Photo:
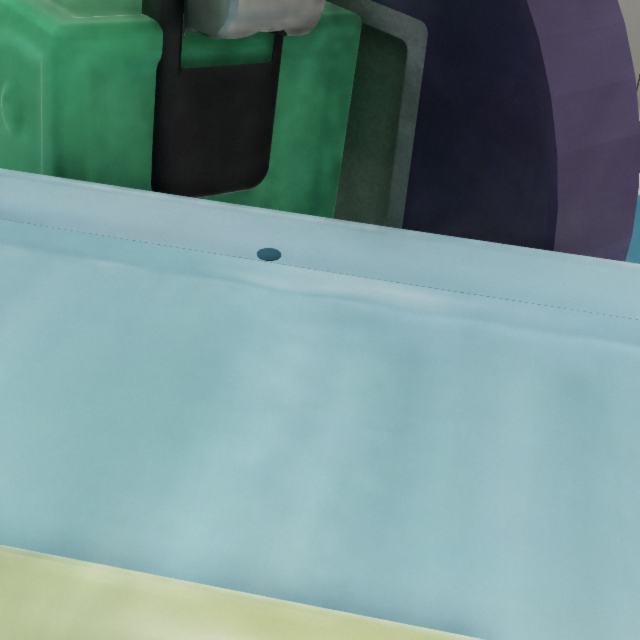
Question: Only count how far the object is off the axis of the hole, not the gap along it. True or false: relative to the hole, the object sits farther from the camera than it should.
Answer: True
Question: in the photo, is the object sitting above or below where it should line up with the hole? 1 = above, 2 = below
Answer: 1
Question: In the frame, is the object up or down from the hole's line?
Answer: It's up from the line in the frame.
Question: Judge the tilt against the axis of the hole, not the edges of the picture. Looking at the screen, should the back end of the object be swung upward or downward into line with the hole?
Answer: downward
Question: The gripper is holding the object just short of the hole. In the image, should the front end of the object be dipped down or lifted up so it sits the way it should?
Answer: up
